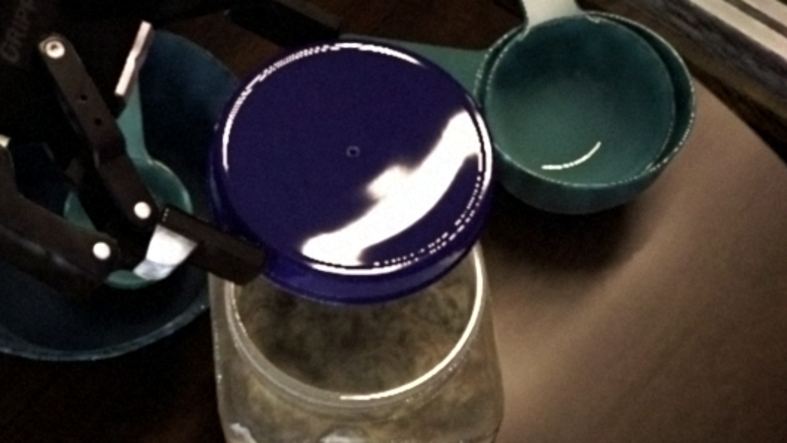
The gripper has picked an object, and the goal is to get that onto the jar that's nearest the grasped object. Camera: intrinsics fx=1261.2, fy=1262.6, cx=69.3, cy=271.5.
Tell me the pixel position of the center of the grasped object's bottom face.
(347, 177)
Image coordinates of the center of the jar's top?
(352, 279)
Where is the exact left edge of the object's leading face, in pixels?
(206, 167)
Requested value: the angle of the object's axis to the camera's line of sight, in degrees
30
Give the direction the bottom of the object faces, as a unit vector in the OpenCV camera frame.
[0.09, 0.42, 0.90]
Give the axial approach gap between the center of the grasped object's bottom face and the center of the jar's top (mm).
21.1
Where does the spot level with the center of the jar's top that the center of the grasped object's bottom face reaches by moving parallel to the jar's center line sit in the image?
(346, 206)
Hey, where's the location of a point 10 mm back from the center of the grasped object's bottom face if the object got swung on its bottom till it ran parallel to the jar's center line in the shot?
(347, 162)
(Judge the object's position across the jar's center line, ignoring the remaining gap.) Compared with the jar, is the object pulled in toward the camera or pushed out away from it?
Pushed out
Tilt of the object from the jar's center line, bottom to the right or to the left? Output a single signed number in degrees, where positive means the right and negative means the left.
-5
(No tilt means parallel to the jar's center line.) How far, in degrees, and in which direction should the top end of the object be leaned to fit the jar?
5° to the left
